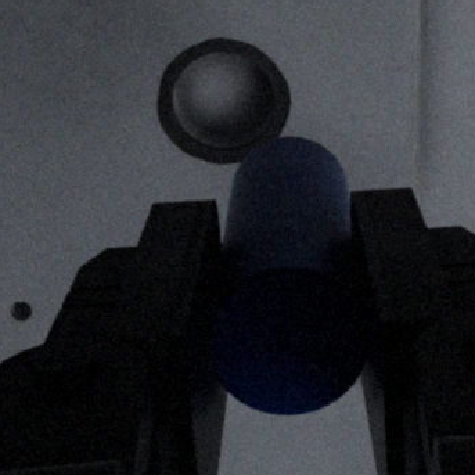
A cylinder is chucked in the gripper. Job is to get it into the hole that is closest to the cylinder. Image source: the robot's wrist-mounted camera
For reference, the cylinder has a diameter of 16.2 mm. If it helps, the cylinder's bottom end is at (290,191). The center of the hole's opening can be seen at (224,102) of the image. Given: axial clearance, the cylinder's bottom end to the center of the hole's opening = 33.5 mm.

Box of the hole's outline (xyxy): [172, 53, 276, 150]
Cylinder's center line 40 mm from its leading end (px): (288,308)
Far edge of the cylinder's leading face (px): (285,245)
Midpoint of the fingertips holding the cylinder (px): (288,301)
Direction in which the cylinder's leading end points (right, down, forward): [-0.05, -0.28, 0.96]
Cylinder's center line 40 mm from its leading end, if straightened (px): (292,328)
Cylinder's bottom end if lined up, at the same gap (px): (212,173)
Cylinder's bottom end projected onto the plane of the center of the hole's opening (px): (288,117)
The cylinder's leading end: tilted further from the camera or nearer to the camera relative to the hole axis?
Further
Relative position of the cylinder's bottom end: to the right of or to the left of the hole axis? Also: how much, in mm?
Right, 10.9 mm
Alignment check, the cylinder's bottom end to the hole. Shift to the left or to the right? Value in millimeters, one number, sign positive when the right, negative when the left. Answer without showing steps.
-10.9
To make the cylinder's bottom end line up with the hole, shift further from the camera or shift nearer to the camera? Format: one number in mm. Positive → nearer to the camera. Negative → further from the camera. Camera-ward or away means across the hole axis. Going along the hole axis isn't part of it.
1.8
